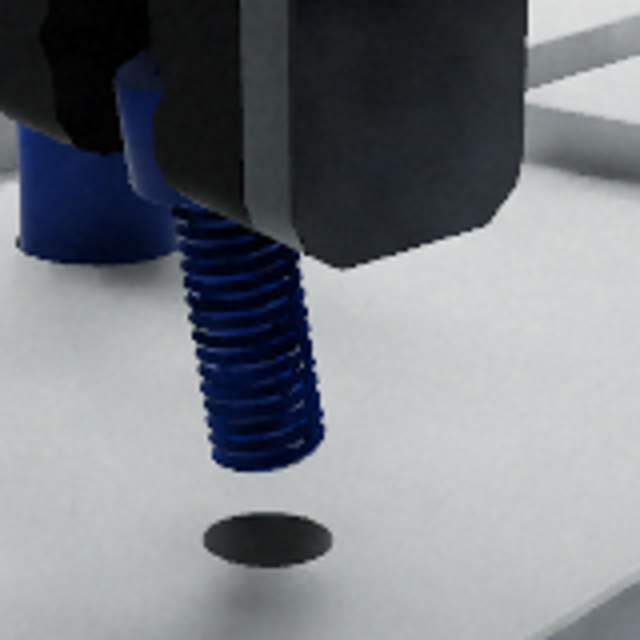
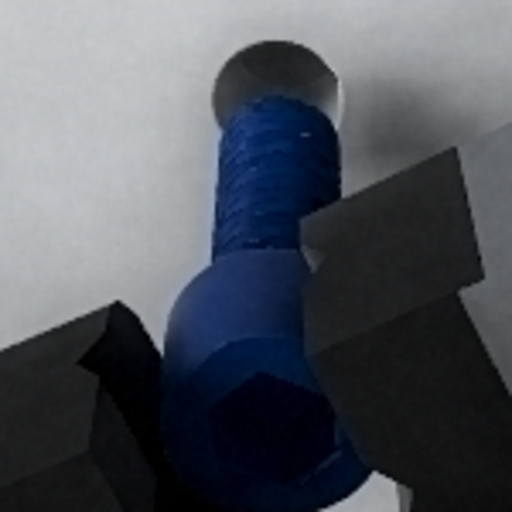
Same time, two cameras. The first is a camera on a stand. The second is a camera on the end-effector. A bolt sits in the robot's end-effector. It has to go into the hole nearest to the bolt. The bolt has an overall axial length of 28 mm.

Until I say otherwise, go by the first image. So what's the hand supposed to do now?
Tilt the bolt's rear end 8° right and 4° away from the camera, pivoting on its leading end. Shift the bolt 1 mm away from the camera. Then push it straight in.
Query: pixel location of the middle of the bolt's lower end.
(269, 447)
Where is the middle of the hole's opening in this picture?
(268, 537)
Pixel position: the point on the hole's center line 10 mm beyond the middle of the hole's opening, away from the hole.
(268, 404)
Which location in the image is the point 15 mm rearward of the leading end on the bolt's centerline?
(237, 247)
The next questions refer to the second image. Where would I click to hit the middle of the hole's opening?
(277, 102)
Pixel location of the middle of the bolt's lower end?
(280, 143)
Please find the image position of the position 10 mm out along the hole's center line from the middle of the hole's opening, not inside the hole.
(269, 161)
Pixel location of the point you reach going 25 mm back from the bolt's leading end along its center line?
(273, 390)
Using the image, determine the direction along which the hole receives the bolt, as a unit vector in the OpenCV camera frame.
[0.09, -0.23, 0.97]
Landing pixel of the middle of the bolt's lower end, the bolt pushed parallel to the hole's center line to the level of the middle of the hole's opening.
(285, 102)
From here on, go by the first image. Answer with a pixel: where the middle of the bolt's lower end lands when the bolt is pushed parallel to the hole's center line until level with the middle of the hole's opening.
(269, 541)
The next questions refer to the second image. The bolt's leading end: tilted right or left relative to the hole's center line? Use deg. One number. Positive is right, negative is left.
-3
